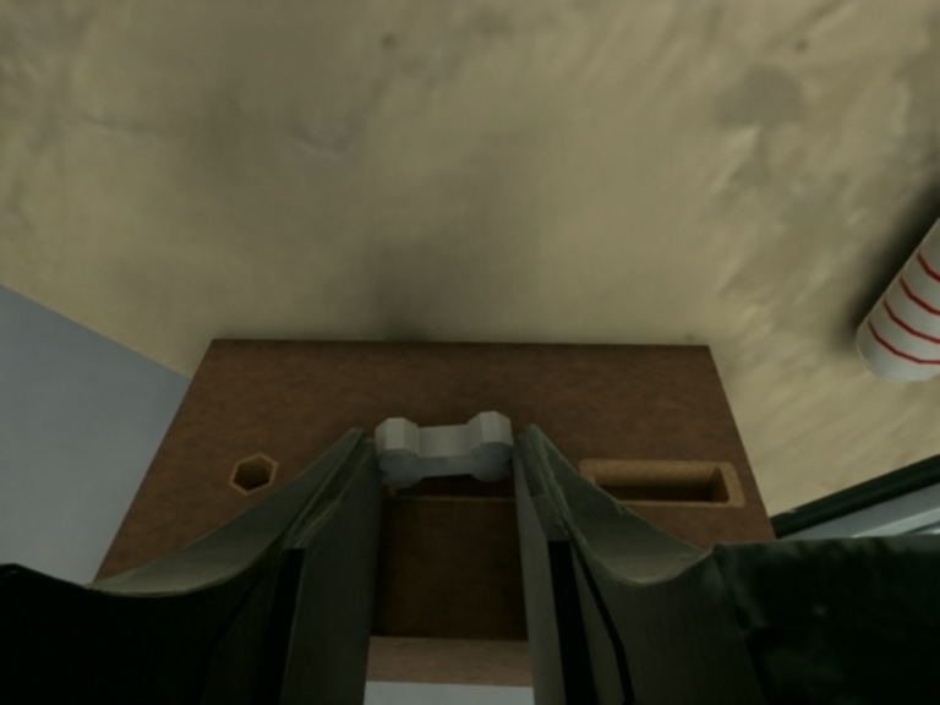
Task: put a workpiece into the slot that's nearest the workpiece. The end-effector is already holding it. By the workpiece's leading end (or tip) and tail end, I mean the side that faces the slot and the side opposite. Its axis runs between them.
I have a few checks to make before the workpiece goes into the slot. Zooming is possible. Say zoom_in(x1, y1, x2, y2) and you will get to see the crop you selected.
zoom_in(290, 320, 560, 590)
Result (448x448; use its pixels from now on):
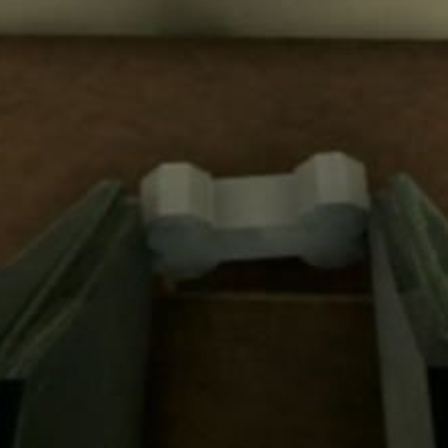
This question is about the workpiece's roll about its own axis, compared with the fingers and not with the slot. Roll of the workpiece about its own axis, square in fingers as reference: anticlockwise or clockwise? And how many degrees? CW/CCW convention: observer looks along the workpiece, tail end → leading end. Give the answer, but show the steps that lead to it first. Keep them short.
Across its leading end, its midline runs from [162, 254] to [354, 240]
Square in the fingers, that would run from [162, 250] to [354, 243]
So it's rolled about 2° anticlockwise
=> 2° anticlockwise
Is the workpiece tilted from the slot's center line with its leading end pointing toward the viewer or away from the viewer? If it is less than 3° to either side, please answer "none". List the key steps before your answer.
If it were straight, the workpiece would be seen about 34° from end-on
It's seen about 30° from end-on
Its tail end leans 34 - 30 = 4° toward the viewer, so its leading end points away from the viewer
=> away
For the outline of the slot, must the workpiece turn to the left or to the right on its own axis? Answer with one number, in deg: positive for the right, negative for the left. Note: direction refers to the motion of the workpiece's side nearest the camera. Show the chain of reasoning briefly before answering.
Across its leading end, its midline runs from [162, 254] to [354, 240]
Matched to the slot, that would run from [163, 244] to [354, 249]
So it's rolled about 6° to the right
=> -6
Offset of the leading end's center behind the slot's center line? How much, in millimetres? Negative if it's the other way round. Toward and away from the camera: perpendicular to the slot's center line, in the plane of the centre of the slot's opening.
-0.5
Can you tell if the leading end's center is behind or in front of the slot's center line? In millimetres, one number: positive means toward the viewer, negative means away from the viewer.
0.5
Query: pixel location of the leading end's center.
[258, 247]
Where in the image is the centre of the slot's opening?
[271, 262]
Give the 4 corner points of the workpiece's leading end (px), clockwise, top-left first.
[163, 225], [350, 212], [357, 269], [162, 284]
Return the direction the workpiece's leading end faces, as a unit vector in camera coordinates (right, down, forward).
[0.02, 0.66, 0.75]
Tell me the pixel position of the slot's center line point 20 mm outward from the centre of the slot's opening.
[265, 183]
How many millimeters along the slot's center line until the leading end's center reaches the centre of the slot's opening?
5.2 mm
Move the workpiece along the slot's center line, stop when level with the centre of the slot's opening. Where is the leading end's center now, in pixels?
[260, 266]
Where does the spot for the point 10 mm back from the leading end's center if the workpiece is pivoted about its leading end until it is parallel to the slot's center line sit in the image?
[255, 208]
